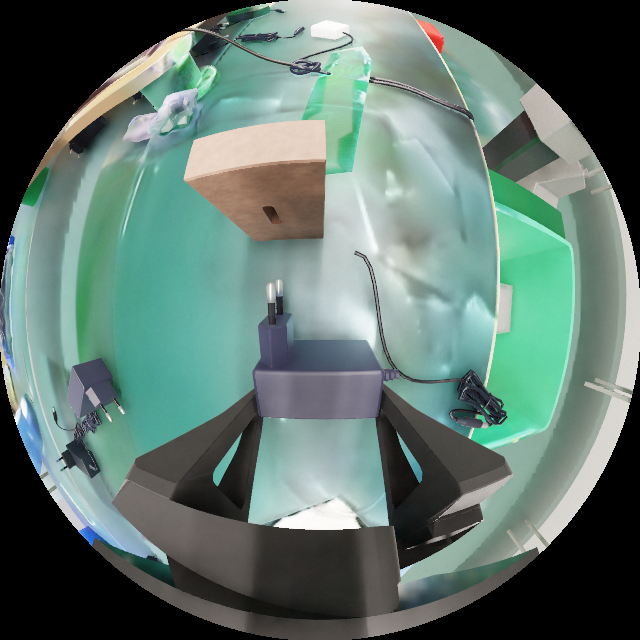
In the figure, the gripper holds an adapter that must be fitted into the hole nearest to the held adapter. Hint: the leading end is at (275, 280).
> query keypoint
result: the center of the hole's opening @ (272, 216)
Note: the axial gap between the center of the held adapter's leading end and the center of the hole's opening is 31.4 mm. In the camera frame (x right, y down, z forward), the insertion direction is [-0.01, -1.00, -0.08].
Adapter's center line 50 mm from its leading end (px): (280, 373)
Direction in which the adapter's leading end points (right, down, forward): [0.00, -0.97, -0.26]
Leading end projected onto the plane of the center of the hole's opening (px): (276, 219)
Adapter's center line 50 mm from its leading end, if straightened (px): (278, 380)
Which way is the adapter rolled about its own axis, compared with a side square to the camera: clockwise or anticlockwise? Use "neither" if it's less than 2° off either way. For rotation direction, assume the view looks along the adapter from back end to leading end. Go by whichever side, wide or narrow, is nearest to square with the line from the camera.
Anticlockwise
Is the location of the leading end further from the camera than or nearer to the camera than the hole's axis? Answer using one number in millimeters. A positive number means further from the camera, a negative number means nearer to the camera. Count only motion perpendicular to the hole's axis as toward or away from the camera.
4.5
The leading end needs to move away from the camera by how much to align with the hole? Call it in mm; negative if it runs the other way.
-4.5
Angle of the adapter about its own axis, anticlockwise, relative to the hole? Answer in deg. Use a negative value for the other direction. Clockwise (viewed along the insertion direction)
0
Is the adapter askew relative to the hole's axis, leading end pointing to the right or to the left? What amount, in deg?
Left, 2°
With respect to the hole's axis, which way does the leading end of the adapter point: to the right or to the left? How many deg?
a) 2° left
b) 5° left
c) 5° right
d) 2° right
a
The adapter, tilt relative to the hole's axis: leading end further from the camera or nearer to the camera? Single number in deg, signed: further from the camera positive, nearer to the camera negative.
-10
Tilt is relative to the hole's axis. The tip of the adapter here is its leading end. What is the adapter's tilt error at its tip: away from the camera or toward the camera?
The tip is off by 10° toward the camera.
